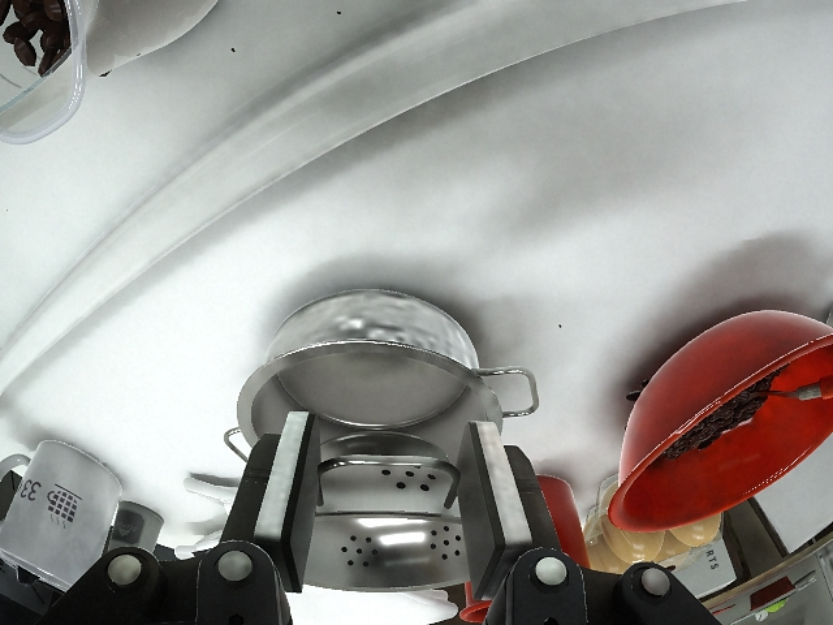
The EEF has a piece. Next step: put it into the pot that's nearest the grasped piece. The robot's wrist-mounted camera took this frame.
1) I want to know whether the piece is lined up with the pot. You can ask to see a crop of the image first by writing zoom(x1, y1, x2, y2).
zoom(110, 135, 600, 625)
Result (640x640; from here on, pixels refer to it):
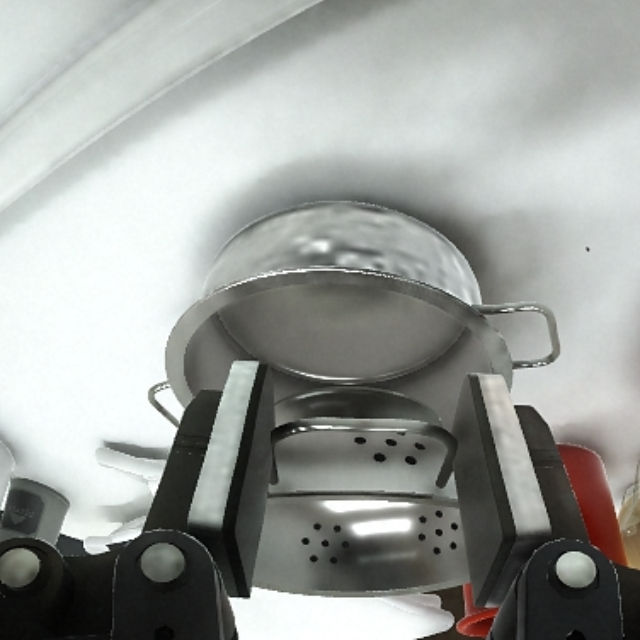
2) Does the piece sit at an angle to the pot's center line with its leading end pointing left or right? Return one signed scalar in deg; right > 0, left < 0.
-1
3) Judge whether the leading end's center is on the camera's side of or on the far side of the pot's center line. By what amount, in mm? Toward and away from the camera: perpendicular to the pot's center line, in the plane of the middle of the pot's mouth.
16.3 mm to the far side
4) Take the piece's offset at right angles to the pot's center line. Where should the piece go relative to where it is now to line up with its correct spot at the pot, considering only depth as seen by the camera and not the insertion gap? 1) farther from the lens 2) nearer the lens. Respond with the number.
2
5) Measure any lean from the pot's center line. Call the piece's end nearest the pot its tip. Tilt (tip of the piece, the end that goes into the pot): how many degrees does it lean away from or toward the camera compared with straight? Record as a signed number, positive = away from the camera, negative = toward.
-2°
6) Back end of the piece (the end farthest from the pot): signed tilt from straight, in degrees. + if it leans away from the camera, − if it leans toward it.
2°
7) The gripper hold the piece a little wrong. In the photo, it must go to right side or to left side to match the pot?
Left side
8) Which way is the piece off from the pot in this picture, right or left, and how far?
Right, 4.3 mm
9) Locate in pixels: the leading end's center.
(350, 435)
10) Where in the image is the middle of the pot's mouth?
(337, 396)
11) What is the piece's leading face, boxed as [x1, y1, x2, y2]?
[259, 386, 442, 473]
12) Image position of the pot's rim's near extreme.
(340, 284)
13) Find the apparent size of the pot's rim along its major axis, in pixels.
315
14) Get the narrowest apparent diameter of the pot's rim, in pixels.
181
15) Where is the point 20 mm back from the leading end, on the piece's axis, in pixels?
(351, 495)
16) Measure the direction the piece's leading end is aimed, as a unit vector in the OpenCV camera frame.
[-0.05, -0.65, 0.76]
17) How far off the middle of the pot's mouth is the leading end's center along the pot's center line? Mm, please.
3.7 mm
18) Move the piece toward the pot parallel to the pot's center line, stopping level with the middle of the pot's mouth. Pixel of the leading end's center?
(351, 425)
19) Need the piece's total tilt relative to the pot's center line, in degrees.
2
